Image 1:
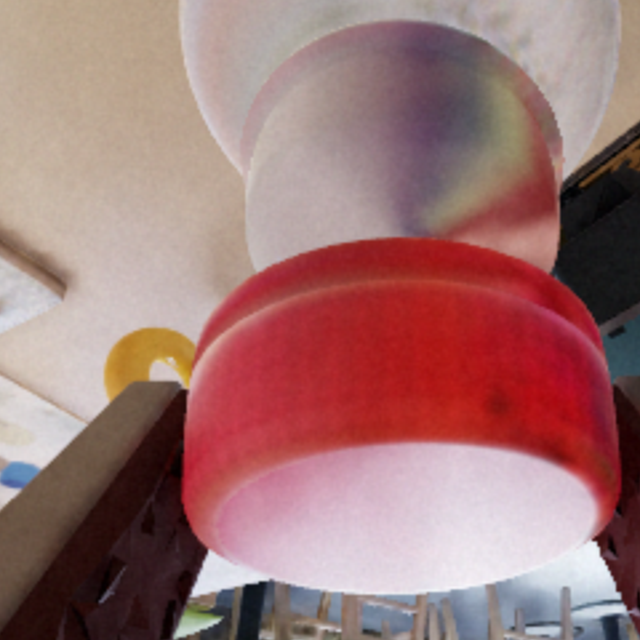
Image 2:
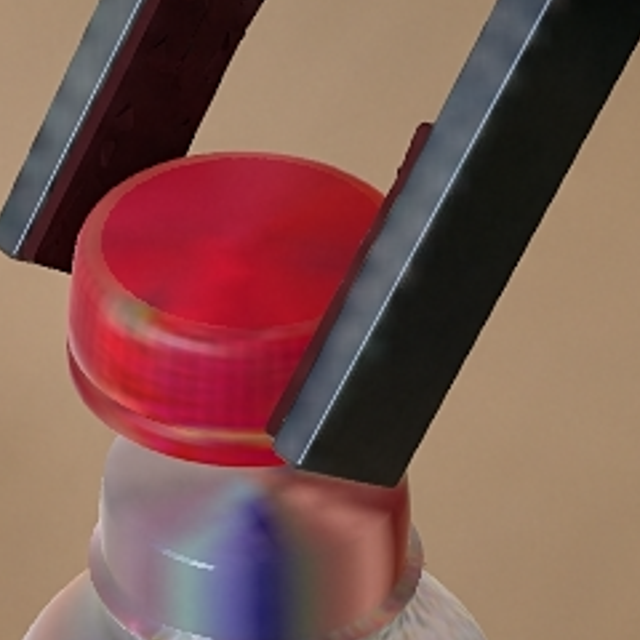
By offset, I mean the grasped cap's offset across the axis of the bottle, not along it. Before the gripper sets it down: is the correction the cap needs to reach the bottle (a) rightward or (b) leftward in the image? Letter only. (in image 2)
a
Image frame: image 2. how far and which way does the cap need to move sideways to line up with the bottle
1.2 mm right
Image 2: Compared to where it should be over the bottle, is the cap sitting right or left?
left
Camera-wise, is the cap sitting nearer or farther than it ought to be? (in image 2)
nearer
